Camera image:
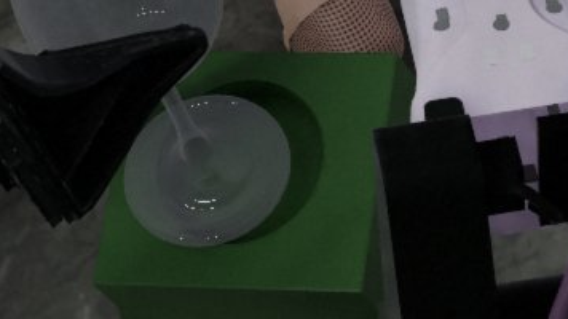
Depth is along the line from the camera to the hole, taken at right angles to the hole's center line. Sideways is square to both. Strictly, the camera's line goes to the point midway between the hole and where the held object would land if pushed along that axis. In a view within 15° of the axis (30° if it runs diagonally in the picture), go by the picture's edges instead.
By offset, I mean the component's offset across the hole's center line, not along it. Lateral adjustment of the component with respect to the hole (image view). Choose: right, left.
Right

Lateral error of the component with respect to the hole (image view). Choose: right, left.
Left

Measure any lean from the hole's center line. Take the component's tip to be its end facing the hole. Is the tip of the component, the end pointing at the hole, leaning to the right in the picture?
No

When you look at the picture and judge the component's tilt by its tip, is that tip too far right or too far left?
The tip is too far left.

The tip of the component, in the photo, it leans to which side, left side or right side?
left
